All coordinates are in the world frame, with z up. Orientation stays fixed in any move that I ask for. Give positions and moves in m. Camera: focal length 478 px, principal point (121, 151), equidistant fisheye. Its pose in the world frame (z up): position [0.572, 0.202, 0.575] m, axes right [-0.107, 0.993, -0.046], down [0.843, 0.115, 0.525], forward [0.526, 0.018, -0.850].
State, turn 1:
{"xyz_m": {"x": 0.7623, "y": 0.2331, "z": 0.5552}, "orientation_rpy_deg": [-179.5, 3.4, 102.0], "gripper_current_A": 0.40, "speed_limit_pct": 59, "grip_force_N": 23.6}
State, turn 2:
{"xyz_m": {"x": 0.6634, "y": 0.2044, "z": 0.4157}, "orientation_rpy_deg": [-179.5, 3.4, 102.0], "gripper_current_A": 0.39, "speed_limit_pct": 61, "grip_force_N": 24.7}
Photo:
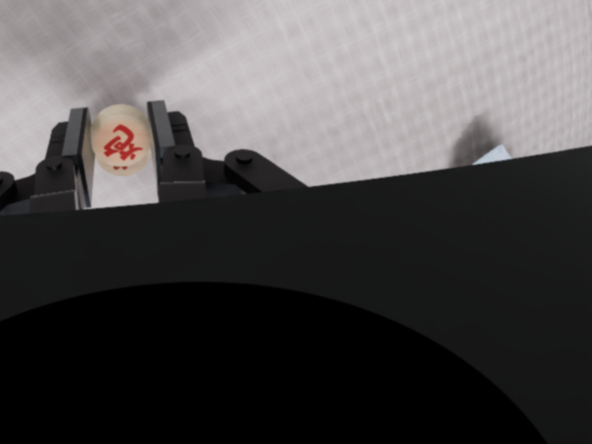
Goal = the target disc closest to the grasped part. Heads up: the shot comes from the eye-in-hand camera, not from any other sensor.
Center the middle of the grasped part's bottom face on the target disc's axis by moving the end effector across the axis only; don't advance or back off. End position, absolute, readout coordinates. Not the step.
{"x": 0.6777, "y": 0.2063, "z": 0.4157}
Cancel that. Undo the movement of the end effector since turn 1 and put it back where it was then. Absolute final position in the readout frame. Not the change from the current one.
{"x": 0.7623, "y": 0.2331, "z": 0.5552}
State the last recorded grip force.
24.7 N
